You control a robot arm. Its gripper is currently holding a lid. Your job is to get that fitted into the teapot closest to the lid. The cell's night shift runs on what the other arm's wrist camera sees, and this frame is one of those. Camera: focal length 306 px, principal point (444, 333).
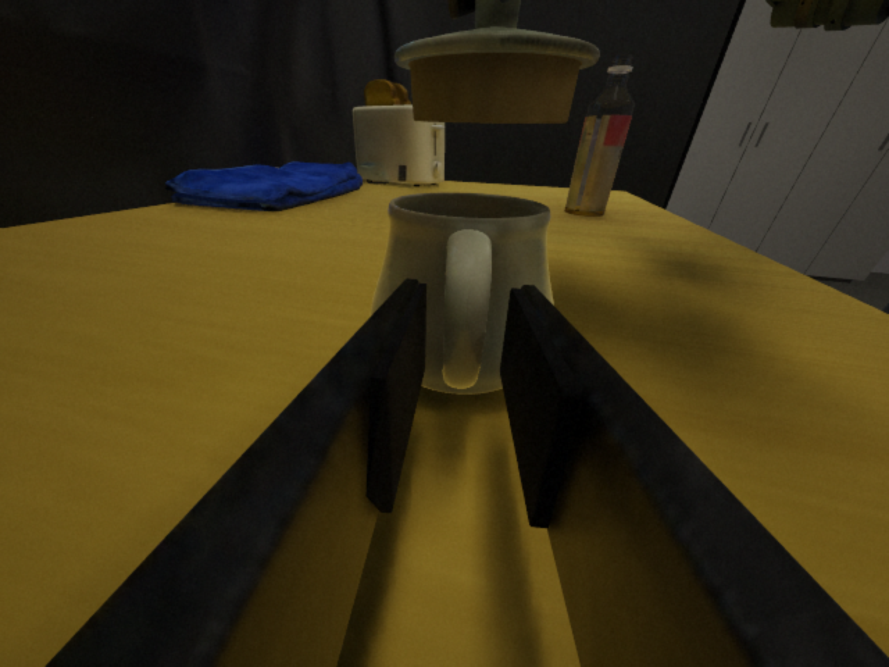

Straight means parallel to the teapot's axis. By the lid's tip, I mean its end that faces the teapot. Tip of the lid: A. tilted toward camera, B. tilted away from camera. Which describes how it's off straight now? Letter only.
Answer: B

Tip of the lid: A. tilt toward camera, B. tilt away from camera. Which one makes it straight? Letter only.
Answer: A

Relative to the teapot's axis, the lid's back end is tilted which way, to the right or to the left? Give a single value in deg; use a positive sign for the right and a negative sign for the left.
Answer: -1

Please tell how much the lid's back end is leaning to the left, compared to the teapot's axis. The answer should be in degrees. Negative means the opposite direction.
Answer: +1

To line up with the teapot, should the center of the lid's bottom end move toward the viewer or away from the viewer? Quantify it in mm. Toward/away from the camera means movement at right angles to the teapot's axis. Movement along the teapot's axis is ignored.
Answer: Unclear from this view: somewhere between 7.0 mm toward and 8.0 mm away. I'd look again from closer, or from another side.
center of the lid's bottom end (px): (488, 121)
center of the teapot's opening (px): (468, 203)
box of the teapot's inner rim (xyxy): [394, 193, 544, 218]
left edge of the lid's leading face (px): (414, 120)
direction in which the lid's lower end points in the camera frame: [-0.01, 0.81, 0.58]
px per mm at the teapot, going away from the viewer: 0.4
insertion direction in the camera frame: [-0.03, 0.85, 0.52]
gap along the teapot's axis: 26.5 mm
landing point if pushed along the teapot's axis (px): (481, 203)
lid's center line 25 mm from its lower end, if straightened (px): (497, 22)
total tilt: 4 degrees
